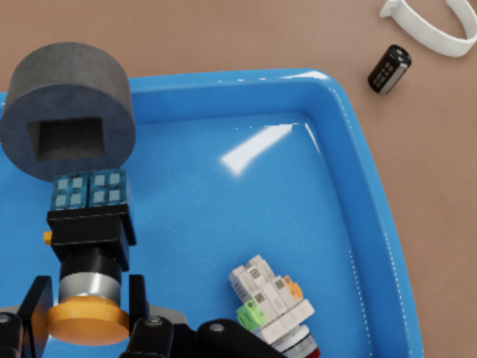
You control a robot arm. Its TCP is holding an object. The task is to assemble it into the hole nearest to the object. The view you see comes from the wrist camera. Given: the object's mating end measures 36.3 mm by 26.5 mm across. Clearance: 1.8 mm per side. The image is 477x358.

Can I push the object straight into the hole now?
No. Tilt the object's back end 3.6 degrees right, pivoting on its leading end. Turn it 7.4 degrees clockwise, as seen from its back end. Move the object 15.3 mm left. Then push it straight in.
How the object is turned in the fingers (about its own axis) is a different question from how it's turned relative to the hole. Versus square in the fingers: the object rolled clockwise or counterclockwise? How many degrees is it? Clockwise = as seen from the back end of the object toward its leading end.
Counterclockwise, 8.6 degrees
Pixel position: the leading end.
(95, 181)
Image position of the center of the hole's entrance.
(66, 140)
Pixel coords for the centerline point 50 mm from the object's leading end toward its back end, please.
(90, 270)
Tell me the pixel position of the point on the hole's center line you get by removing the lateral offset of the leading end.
(64, 181)
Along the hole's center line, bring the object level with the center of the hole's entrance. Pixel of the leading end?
(94, 140)
